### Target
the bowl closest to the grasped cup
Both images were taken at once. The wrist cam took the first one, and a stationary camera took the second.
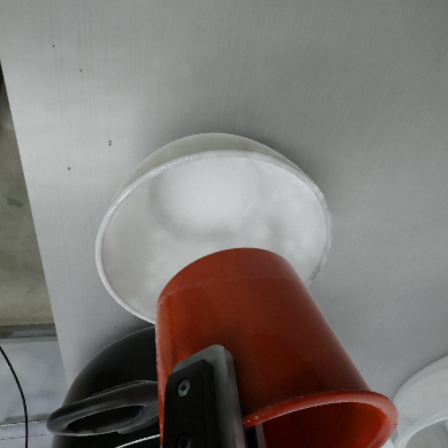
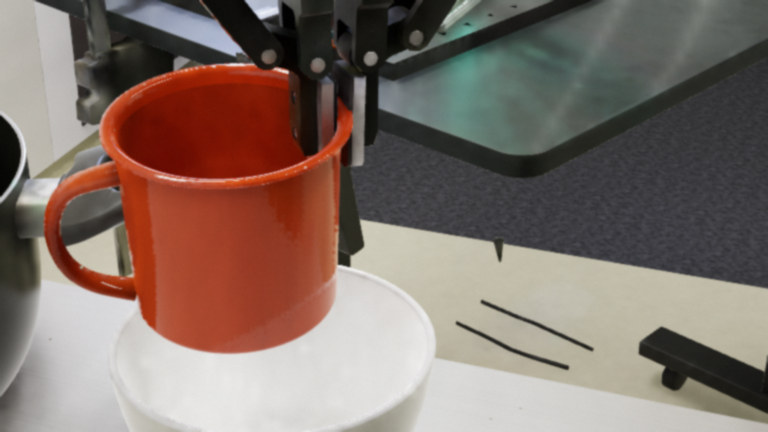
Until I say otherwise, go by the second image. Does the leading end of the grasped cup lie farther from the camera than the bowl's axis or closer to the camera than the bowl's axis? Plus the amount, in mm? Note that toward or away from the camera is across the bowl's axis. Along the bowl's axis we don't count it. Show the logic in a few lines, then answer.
The second image: leading end at [237, 295], bowl at [273, 338]
The first image: leading end at [229, 302], bowl at [221, 259]
Let g be the gap along the axis, d the offset away from the second image's camera, and s the offset to the right in the second image
s ≈ -13.2 mm
In the second image it looks 17.8 mm out along the axis: 0.84 g + 0.54 d + 0.01 s = 17.8
In the first image it looks -0.2 mm across the axis (right is positive): -0.99 d - 0.17 s = -0.2
Solving: g = 19.8 mm, d = 2.5 mm
Answer: 2.5 mm farther

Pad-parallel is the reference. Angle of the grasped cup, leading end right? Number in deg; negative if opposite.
2

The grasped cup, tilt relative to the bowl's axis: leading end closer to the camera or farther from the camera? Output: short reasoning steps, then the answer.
Leading end at [237, 295]
50 mm back along its center line: [231, 188]
If it were straight, that would be at [230, 182]
The difference has a component of 5.2 px closer to the camera
At about 1.18 px/mm, that's 5.2 / 1.18 = 4.4 mm
Its back end leans asin(4.4 / 50) = 5° that way, so its leading end points farther from the camera
Answer: Farther

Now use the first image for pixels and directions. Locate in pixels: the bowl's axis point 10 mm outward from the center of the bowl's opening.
[223, 271]

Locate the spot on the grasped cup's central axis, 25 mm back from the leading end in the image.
[241, 340]

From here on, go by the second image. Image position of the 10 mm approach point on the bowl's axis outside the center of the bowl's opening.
[272, 317]

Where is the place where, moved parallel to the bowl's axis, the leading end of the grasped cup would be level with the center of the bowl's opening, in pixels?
[240, 337]

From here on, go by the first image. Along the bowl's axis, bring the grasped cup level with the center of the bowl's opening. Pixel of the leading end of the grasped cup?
[224, 275]

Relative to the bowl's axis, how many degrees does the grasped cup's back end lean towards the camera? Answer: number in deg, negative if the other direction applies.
1

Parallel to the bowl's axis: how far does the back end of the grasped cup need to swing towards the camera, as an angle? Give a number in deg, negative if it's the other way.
-1
